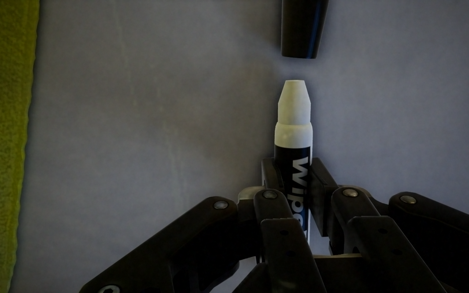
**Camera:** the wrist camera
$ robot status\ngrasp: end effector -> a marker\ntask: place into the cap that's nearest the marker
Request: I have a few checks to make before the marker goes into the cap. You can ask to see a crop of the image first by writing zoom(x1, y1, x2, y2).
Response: zoom(220, 40, 380, 200)
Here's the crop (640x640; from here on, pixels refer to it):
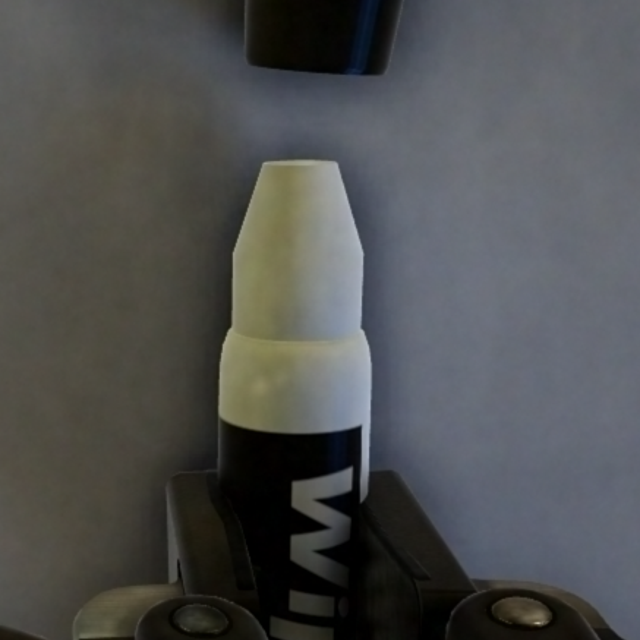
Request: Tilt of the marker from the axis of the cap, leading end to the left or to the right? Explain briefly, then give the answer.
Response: Leading end at [299, 162]
50 mm back along its center line: [288, 587]
If it were straight, that would be at [249, 575]
The difference has a component of 40.2 px to the right
At about 8.39 px/mm, that's 40.2 / 8.39 = 4.8 mm
Its rear end leans asin(4.8 / 50) = 6° that way, so its leading end points to the left
=> left
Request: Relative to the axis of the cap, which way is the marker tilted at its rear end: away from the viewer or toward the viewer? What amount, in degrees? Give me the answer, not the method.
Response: toward, 3°
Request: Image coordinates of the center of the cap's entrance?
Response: [315, 65]
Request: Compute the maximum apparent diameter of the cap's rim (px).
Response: 138 px
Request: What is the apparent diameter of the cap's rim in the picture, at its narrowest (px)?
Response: 8 px
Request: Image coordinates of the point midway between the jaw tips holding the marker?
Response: [279, 542]
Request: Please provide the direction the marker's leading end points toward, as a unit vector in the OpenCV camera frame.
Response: [-0.02, -0.97, -0.26]
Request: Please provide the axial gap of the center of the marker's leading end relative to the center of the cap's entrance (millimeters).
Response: 10.4 mm
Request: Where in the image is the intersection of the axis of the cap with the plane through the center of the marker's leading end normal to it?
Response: [303, 162]
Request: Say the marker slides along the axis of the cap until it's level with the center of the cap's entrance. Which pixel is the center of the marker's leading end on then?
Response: [311, 65]
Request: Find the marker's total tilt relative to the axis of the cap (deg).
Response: 6°
